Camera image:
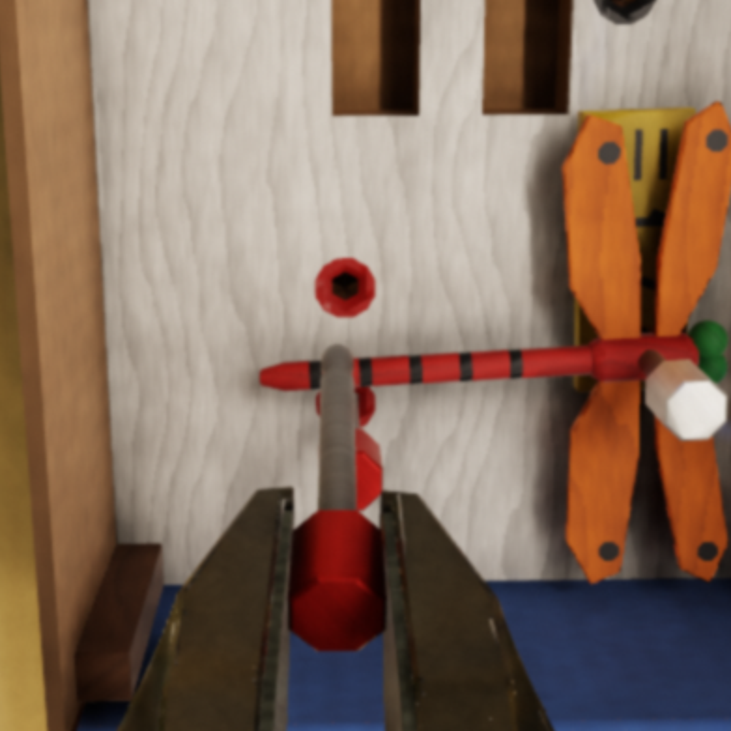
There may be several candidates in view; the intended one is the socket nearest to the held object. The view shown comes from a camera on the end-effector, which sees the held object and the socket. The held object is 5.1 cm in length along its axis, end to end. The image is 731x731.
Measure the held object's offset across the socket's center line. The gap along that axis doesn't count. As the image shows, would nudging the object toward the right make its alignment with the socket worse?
No

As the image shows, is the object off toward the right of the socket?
No

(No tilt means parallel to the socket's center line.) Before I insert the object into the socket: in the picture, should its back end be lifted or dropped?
Lifted

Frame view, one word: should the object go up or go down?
down

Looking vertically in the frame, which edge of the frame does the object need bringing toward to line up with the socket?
The bottom edge
